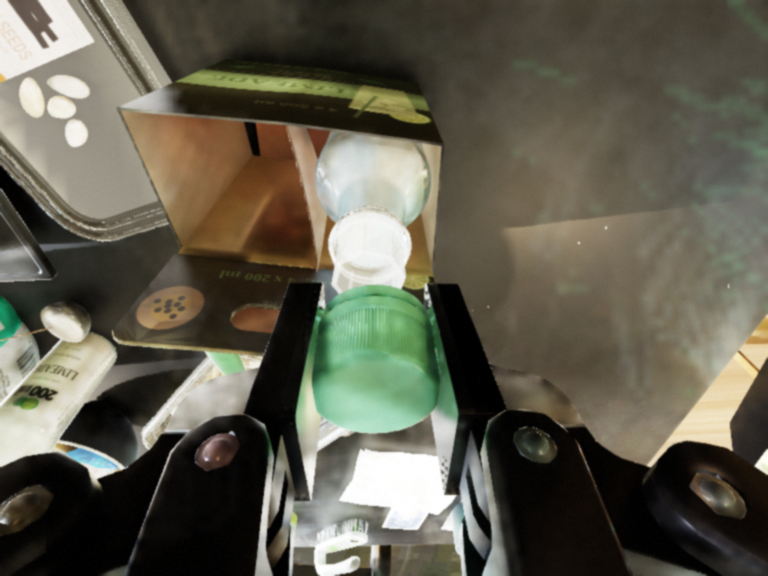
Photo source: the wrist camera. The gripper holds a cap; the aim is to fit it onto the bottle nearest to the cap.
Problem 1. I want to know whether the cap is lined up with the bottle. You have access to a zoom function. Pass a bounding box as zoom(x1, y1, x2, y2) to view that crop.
zoom(220, 170, 520, 470)
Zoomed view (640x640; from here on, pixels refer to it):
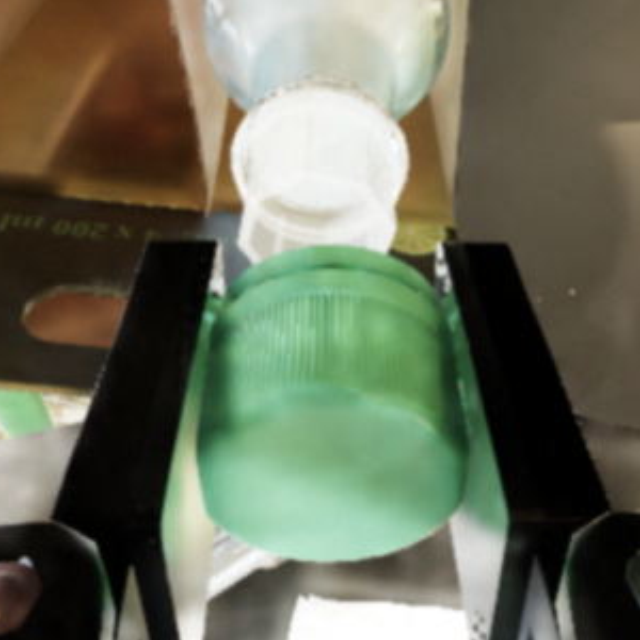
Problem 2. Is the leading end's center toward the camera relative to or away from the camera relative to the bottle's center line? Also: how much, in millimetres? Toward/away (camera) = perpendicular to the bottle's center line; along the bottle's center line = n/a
4.0 mm toward
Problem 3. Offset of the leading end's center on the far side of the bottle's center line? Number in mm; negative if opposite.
-4.0
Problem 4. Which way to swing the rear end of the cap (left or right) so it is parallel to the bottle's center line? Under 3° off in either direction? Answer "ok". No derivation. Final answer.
ok
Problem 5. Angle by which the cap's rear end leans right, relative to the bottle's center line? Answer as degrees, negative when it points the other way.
1.4
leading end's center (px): [330, 336]
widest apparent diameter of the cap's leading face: 235 px
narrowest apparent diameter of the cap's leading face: 170 px
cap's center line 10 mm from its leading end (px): [331, 409]
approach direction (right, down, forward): [0.00, -0.62, 0.79]
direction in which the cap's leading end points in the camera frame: [-0.03, -0.62, 0.79]
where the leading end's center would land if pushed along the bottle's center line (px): [333, 212]
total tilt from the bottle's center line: 1.4°
